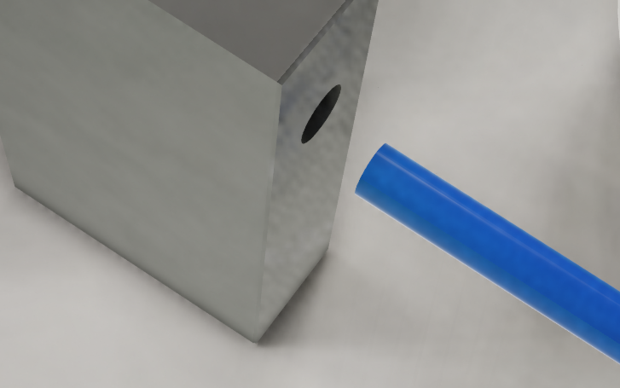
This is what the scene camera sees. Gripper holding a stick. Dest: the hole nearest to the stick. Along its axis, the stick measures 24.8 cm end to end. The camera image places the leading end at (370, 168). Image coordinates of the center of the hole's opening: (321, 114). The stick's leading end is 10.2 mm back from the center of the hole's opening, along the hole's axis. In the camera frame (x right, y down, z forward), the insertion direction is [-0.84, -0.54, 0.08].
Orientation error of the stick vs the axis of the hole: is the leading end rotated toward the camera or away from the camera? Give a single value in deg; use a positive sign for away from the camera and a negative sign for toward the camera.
1
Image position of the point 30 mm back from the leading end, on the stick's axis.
(558, 291)
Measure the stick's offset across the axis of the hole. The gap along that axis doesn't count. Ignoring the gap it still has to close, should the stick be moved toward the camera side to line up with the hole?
No
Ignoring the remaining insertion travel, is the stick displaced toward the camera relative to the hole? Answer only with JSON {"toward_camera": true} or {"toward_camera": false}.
{"toward_camera": true}
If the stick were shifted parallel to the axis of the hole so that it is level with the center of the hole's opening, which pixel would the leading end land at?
(306, 127)
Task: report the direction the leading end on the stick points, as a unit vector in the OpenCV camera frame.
[-0.83, -0.55, 0.10]
